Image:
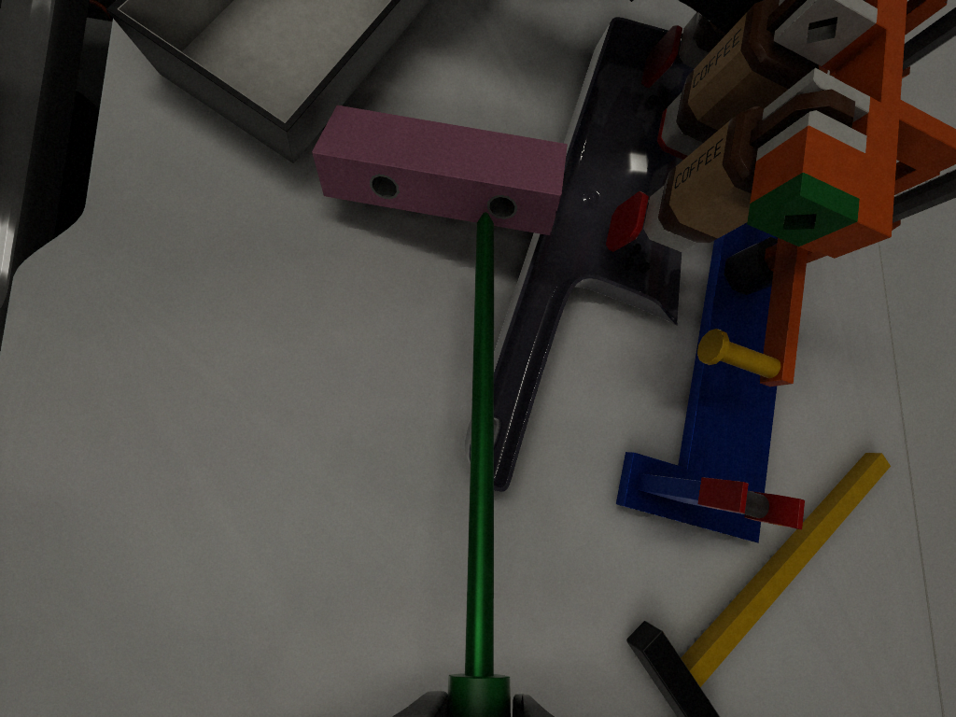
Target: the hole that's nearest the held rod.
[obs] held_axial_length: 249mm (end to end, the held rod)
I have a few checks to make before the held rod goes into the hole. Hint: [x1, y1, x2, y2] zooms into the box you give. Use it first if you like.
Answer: [430, 160, 540, 270]
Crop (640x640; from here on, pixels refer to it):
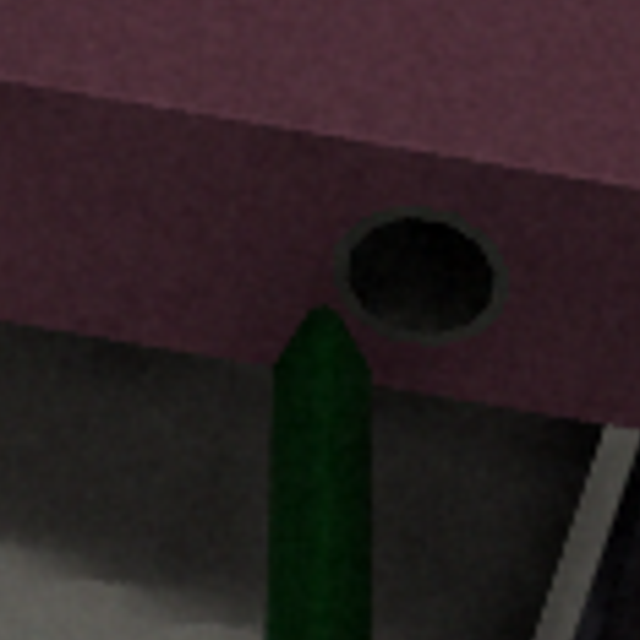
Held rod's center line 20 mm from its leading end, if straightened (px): (286, 475)
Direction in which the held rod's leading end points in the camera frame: [0.02, -0.86, 0.50]
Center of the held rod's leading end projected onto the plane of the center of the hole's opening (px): (334, 266)
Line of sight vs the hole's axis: 42°
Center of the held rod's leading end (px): (322, 316)
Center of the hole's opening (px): (420, 277)
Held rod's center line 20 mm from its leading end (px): (320, 478)
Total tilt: 9°
